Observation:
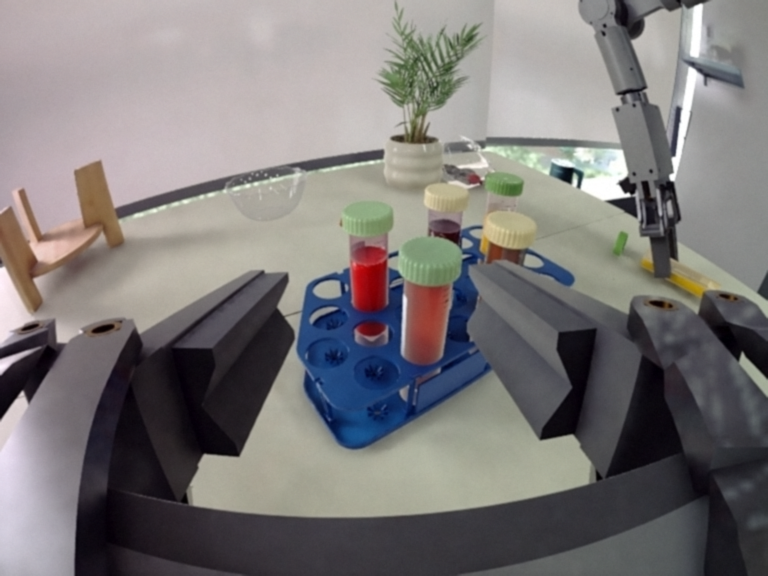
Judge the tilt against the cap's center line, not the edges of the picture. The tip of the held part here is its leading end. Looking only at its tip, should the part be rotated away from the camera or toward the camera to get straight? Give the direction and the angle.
Toward the camera, 12°

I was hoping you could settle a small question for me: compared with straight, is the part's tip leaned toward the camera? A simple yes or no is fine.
No

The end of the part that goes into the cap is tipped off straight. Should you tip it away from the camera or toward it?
toward
